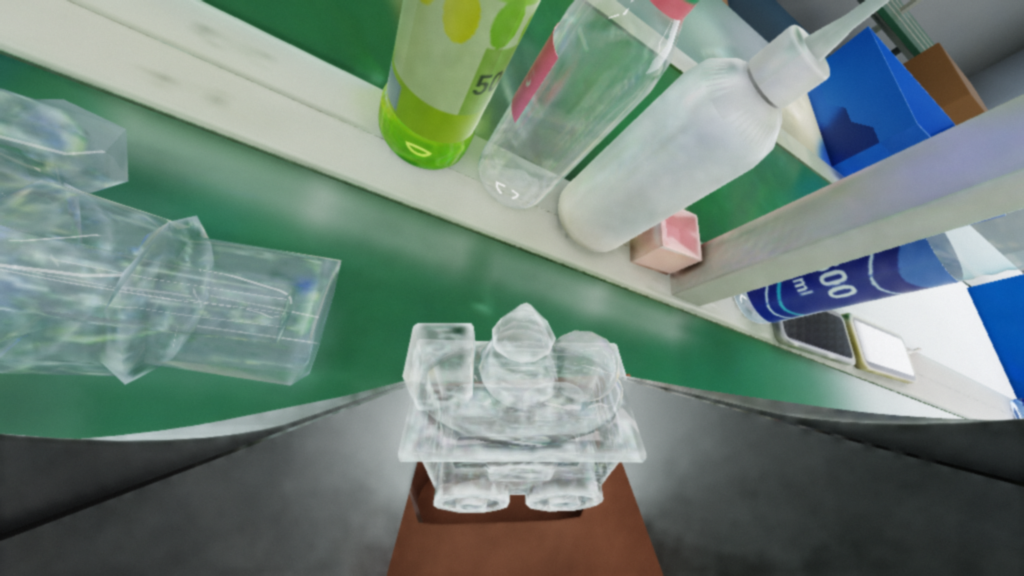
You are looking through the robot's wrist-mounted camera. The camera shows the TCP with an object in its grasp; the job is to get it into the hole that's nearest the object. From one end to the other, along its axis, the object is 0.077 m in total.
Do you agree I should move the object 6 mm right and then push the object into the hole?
Not yet. That move goes the wrong way. Swing the object's rear end 10° away from the camera, pivoting on its leading end. Move the object 6 mm left. Then push it straight in.
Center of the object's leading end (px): [516, 457]
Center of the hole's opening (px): [500, 464]
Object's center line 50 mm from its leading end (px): [516, 383]
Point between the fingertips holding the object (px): [512, 388]
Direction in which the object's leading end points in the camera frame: [0.01, 0.70, 0.71]
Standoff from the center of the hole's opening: 4 mm
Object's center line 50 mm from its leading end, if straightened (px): [506, 354]
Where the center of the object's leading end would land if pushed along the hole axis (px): [516, 463]
